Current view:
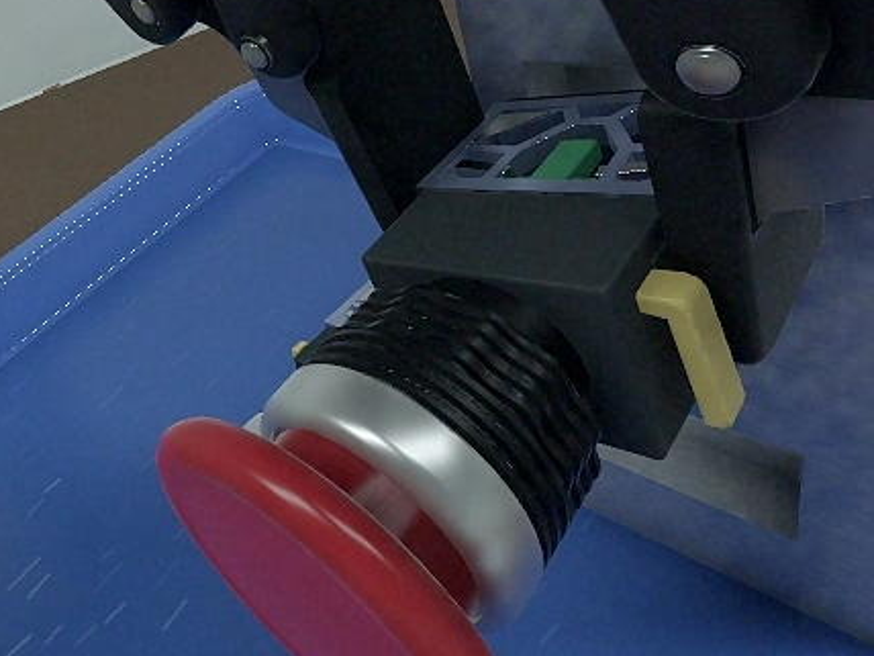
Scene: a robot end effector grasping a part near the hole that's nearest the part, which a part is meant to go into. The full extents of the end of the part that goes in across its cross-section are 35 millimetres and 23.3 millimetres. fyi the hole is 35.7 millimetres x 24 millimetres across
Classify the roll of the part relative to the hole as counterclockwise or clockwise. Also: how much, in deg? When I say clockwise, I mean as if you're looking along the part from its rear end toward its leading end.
Counterclockwise, 10 degrees
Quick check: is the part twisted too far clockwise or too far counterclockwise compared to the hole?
counterclockwise
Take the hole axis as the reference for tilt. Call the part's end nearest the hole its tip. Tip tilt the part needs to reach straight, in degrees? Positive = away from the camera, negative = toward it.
-2°
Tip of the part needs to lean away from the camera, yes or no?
No
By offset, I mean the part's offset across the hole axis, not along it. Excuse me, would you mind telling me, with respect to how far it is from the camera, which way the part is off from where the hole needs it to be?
Too far from the camera
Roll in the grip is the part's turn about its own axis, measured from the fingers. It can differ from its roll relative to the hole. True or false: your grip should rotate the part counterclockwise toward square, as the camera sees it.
False
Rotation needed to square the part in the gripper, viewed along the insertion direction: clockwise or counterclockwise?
Clockwise
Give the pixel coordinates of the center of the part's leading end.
[643, 155]
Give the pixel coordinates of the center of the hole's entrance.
[657, 143]
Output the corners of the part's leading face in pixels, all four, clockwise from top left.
[506, 96], [776, 76], [808, 227], [547, 212]
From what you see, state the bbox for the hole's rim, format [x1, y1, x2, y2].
[521, 59, 823, 240]
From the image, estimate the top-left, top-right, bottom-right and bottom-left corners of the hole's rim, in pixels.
[521, 59], [823, 76], [814, 240], [542, 190]
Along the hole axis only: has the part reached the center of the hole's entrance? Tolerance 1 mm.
Yes
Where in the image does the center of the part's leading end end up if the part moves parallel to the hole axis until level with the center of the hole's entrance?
[644, 153]
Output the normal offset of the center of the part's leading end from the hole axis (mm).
2.7 mm
